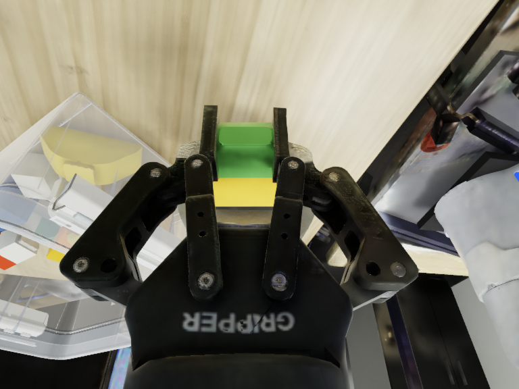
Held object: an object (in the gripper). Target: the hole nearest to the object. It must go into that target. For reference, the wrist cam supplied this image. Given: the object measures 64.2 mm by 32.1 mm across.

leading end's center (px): (247, 186)
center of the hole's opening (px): (247, 190)
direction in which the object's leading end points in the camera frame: [-0.02, 0.37, 0.93]
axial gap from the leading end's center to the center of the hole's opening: 14.8 mm
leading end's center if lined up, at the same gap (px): (247, 182)
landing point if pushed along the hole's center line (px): (247, 193)
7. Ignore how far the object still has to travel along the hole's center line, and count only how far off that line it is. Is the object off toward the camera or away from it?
toward
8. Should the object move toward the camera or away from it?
away
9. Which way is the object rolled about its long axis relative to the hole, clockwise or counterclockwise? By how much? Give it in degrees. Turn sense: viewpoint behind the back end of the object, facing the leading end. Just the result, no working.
counterclockwise, 1°
